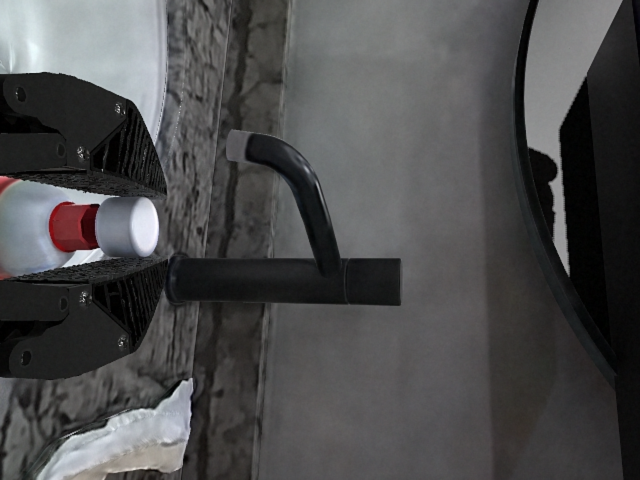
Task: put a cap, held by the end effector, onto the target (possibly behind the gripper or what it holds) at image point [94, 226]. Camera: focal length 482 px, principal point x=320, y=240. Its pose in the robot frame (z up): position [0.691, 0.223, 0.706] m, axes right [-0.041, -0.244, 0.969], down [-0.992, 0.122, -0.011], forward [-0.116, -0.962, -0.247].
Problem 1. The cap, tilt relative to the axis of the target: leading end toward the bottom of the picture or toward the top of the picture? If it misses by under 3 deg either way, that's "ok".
ok
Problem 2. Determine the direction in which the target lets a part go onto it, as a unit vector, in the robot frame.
[0.00, 0.00, -1.00]
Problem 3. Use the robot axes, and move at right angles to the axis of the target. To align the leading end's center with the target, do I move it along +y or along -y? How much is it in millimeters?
+y, 3.6 mm
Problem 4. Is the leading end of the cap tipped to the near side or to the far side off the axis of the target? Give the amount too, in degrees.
Near side, 8.9 deg
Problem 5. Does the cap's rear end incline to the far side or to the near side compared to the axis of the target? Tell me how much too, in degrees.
Far side, 8.9 deg
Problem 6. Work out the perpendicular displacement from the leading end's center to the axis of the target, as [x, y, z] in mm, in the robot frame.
[0.7, 3.6, 0.0]
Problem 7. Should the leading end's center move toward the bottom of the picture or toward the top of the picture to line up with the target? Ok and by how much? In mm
Up, 0.4 mm
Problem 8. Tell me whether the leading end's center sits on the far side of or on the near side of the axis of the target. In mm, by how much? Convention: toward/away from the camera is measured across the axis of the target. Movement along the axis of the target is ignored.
Far side, 3.7 mm
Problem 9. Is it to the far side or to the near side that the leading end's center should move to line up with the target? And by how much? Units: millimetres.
Near side, 3.7 mm
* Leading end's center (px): x=110, y=227
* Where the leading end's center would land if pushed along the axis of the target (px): x=101, y=227
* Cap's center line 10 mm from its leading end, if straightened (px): x=133, y=226
